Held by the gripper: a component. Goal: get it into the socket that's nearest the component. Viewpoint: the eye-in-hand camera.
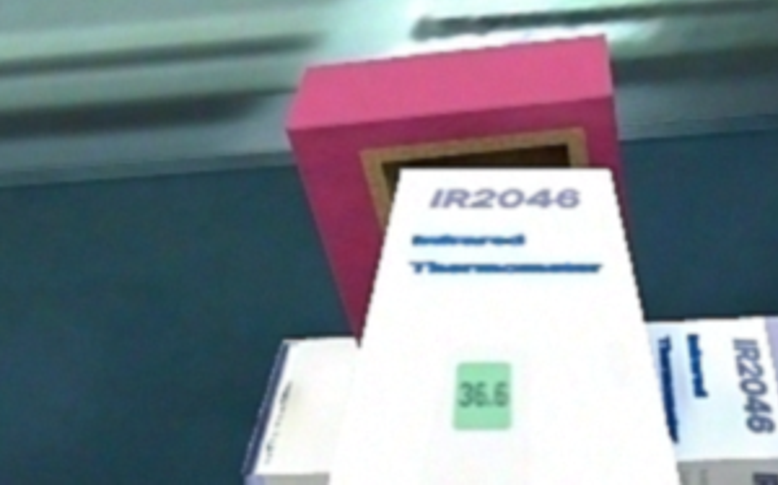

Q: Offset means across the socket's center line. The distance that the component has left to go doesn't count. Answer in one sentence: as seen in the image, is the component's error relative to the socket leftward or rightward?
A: Its error is rightward.

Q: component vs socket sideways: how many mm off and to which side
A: 4.7 mm, right

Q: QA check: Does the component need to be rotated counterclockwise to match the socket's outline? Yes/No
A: Yes

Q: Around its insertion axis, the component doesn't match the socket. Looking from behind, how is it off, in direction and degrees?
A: Clockwise by 8°

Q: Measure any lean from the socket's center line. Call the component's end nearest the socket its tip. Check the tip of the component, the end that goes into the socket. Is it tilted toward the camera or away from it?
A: Away from it

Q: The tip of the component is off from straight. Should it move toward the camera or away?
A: toward

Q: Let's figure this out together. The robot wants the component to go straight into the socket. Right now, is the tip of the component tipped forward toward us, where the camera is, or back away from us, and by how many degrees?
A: Back away from us, 14 degrees.

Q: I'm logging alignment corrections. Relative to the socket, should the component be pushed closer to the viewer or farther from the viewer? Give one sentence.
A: It should be pushed farther from the viewer.

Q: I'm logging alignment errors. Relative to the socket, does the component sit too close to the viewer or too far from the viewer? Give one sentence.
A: It sits too close to the viewer.
